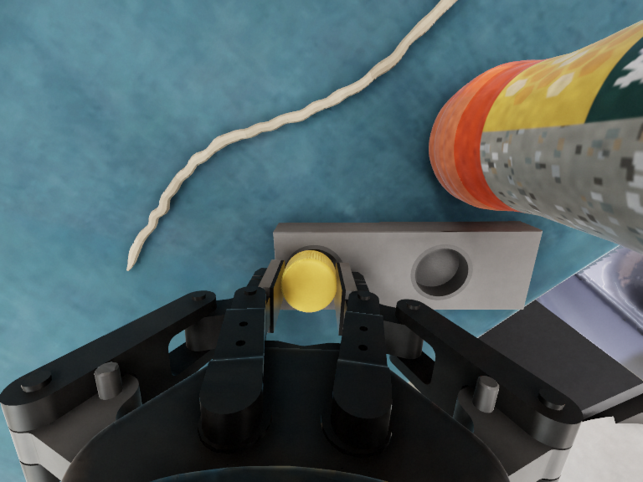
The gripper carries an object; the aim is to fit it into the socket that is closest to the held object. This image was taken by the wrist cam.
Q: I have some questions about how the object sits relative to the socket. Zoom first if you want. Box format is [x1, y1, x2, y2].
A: [270, 220, 390, 340]
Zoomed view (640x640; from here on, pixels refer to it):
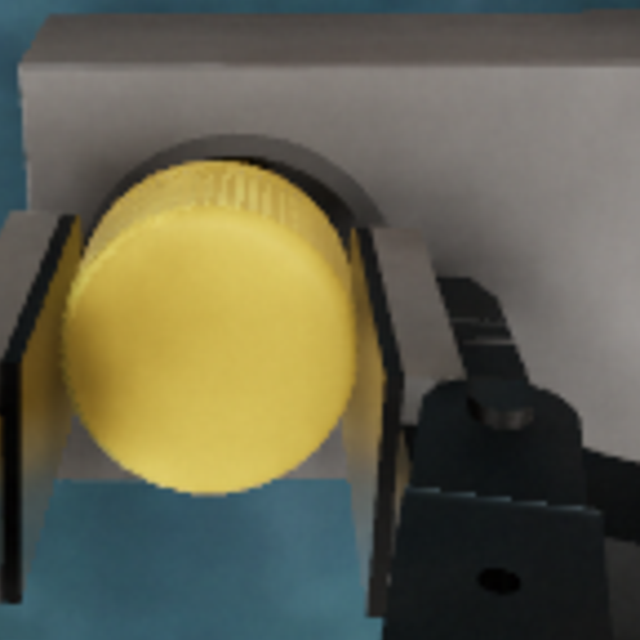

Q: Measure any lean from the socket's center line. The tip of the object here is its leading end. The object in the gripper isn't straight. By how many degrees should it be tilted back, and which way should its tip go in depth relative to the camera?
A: 10°, tip toward the camera

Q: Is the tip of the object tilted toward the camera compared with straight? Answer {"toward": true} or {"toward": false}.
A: {"toward": false}

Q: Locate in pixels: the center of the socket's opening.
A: (239, 286)

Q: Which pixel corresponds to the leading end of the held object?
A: (215, 296)

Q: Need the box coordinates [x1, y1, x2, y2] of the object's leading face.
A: [79, 161, 351, 426]

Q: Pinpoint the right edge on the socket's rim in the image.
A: (376, 301)

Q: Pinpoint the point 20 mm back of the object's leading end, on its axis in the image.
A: (208, 354)

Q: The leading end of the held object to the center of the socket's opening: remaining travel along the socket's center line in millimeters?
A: 3.5 mm

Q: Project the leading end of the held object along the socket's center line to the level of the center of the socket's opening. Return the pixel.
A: (217, 282)
